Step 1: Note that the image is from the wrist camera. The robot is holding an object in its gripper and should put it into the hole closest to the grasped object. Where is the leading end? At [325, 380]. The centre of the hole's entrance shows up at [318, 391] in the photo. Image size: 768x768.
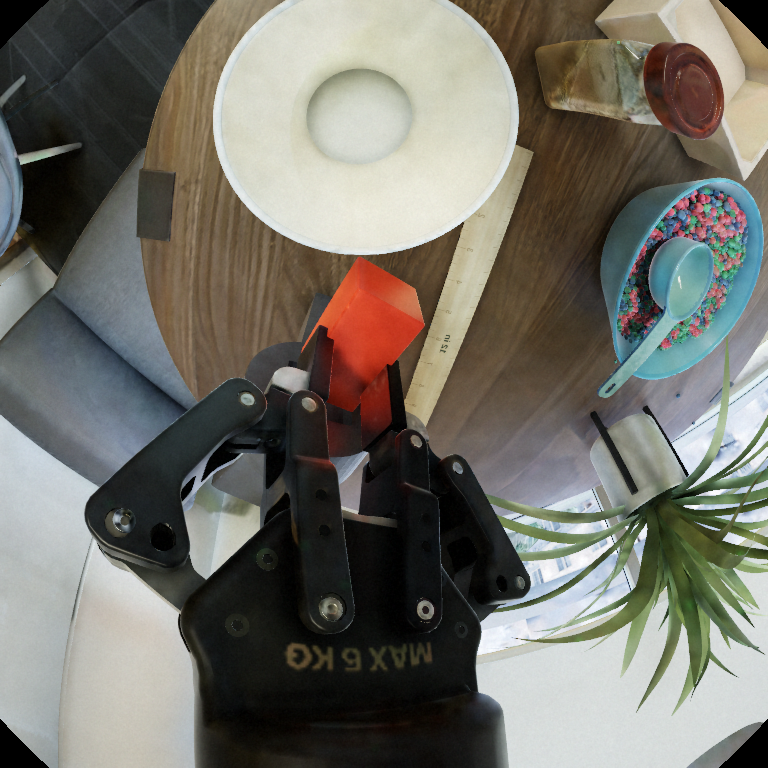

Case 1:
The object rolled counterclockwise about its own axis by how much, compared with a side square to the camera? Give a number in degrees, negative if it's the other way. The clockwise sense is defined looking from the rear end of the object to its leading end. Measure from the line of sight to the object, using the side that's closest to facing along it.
21

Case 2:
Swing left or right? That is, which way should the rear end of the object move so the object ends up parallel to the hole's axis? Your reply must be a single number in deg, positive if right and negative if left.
-8

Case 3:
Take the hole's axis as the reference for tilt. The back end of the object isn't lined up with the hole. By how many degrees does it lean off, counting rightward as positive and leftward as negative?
+8°

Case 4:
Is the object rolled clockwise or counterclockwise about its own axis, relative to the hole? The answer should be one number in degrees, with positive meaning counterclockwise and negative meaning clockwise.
-2

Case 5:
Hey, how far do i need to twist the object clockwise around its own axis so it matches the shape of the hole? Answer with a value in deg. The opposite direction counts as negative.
-2
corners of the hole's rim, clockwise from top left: [289, 359], [350, 378], [352, 426], [281, 408]
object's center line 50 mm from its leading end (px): [385, 302]
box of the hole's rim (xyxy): [281, 359, 352, 426]
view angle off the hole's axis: 47°
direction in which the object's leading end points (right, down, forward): [-0.56, 0.61, 0.56]
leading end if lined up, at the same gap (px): [325, 379]
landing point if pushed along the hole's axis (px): [319, 391]
